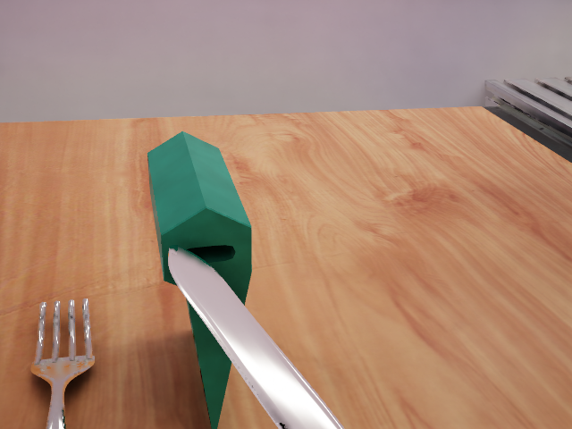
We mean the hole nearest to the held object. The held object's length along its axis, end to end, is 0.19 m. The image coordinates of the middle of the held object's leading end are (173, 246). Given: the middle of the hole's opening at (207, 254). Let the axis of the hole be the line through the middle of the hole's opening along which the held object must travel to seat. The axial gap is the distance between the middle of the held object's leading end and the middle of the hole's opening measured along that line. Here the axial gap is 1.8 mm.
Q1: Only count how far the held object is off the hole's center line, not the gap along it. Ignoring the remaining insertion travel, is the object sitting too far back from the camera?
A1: No.
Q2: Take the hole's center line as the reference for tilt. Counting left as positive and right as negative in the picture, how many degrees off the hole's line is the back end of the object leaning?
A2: -16°
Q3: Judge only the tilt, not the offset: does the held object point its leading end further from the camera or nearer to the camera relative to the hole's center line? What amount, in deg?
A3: nearer, 11 degrees
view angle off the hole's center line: 28 degrees
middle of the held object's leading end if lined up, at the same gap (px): (208, 257)
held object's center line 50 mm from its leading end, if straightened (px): (194, 358)
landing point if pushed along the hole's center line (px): (172, 243)
